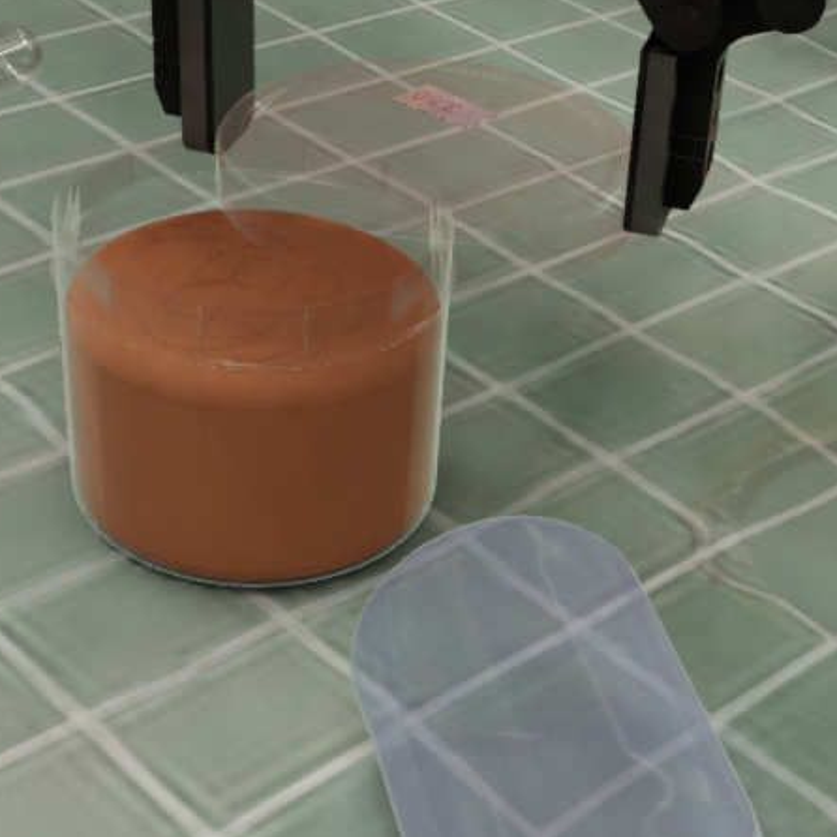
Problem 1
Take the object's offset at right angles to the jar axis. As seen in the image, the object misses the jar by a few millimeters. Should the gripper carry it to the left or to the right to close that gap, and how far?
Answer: To the left, 33.8 mm

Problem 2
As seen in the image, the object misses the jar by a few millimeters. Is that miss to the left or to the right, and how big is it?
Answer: To the right, 33.8 mm

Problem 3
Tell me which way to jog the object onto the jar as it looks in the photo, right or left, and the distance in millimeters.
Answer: Left, 33.8 millimeters
